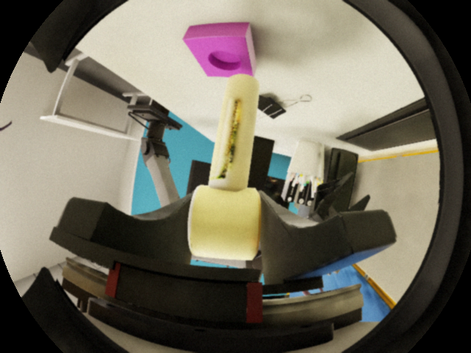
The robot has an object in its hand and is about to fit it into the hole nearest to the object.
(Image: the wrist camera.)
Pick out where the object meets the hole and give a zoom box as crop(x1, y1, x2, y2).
crop(120, 0, 340, 220)
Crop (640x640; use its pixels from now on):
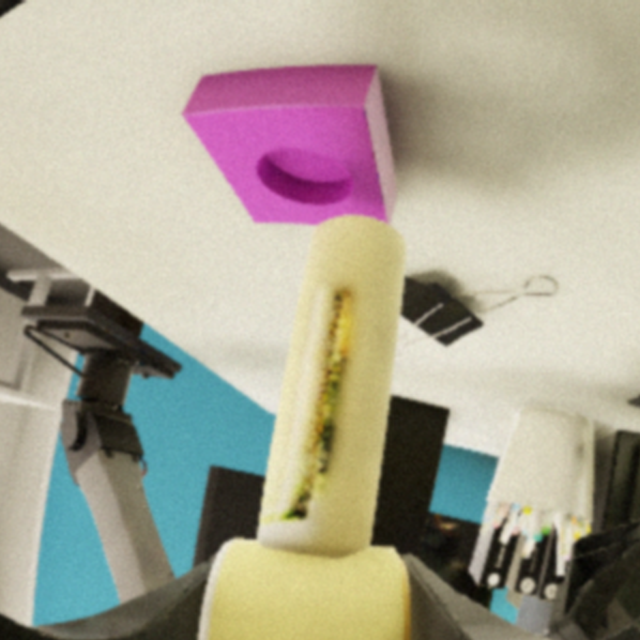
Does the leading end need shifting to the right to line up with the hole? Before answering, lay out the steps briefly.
Leading end at (357, 238), hole at (304, 178)
Gap along the axis ≈ 24.1 mm
Pushed straight in, it lands at (371, 182)
Its miss has a component of 65.9 px to the right
Scale that way ≈ 2.91 px/mm
Offset = 65.9 / 2.91 = 22.6 mm
So: No
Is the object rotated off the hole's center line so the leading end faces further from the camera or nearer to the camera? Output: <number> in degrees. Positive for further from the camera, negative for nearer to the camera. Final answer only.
6
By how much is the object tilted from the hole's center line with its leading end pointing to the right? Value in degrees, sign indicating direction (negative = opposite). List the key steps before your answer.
Leading end at (357, 238)
50 mm back along its center line: (343, 380)
If it were straight, that would be at (324, 381)
The difference has a component of 16.6 px to the right
At about 3.4 px/mm, that's 16.6 / 3.4 = 4.9 mm
Its tail end leans asin(4.9 / 50) = 6° that way, so its leading end points to the left
So: -6
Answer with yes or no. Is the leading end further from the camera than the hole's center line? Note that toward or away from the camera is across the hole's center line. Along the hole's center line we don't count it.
No
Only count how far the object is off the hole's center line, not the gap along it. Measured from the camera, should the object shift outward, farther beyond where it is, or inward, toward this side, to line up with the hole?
Outward
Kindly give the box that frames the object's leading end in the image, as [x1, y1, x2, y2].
[313, 211, 402, 261]
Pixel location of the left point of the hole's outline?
(255, 168)
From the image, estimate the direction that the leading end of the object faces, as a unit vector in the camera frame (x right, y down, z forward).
[0.10, -0.99, 0.05]
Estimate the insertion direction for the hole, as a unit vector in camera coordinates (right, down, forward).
[0.21, -0.98, -0.04]
